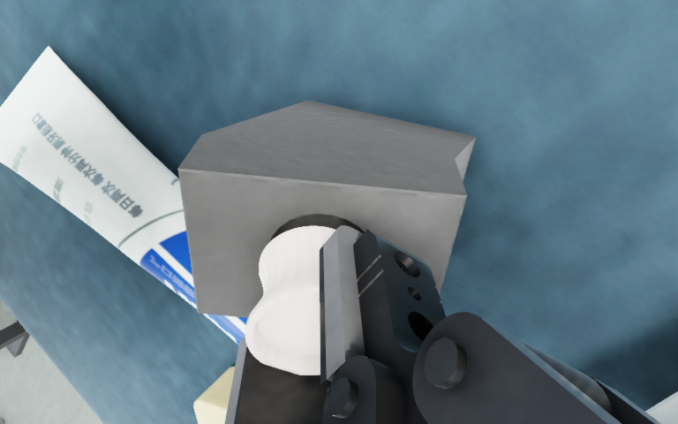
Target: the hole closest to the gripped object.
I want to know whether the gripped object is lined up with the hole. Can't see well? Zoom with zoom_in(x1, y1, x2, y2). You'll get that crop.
zoom_in(180, 130, 420, 370)
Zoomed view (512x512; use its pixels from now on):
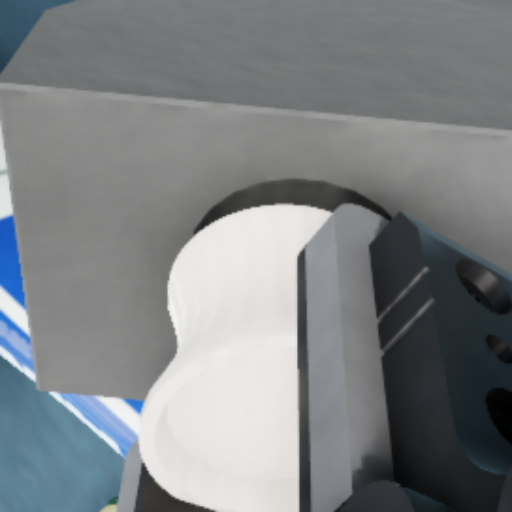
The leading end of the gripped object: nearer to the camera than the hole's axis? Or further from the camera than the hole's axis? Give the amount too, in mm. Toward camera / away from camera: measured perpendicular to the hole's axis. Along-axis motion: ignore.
0.0 mm
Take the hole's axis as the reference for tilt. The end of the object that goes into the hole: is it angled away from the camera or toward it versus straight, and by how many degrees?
Toward the camera, 2.6°
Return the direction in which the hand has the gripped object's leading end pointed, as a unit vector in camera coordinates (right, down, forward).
[-0.10, -0.61, 0.78]
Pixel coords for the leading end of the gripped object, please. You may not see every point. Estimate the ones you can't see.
(279, 288)
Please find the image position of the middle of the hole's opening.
(301, 273)
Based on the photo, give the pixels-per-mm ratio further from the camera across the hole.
6.2
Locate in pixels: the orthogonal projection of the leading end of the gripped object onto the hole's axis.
(299, 291)
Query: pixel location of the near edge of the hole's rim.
(315, 179)
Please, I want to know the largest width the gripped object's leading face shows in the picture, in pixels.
221 px
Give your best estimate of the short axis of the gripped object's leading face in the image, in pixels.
158 px
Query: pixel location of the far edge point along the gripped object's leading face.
(269, 363)
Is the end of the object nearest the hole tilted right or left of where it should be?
left
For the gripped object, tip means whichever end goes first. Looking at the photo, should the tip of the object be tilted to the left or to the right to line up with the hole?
To the right.
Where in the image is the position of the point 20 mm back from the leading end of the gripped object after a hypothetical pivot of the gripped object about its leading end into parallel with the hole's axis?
(260, 414)
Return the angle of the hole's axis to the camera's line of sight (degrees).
40.3°
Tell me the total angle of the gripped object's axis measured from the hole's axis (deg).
9.2°
